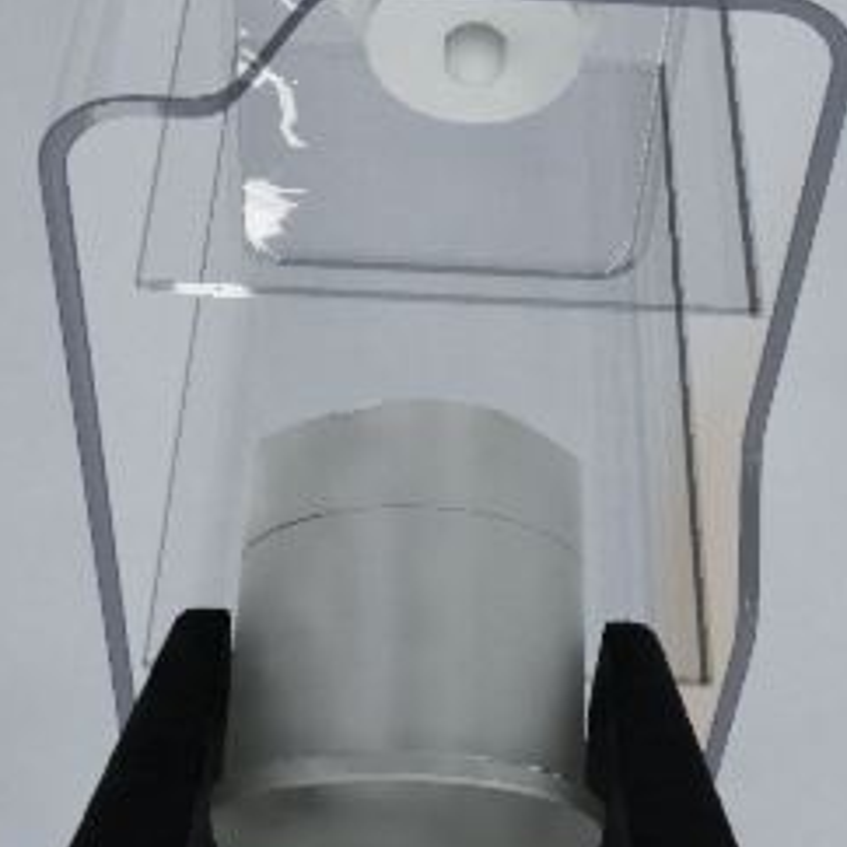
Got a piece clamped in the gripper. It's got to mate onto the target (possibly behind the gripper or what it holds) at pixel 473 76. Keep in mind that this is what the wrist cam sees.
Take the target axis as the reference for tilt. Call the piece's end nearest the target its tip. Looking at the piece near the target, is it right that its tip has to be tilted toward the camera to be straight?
No
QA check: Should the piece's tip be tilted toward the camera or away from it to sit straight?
The tip should be tilted 12° away from the camera.
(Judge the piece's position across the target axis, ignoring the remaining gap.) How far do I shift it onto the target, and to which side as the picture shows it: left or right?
3.2 mm to the right
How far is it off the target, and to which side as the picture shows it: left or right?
3.2 mm to the left
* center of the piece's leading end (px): (417, 472)
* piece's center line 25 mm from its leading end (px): (403, 819)
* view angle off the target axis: 43°
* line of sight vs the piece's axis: 66°
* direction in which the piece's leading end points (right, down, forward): [0.00, -0.85, 0.52]
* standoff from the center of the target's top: 42.3 mm
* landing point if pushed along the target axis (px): (436, 73)
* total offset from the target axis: 3.2 mm
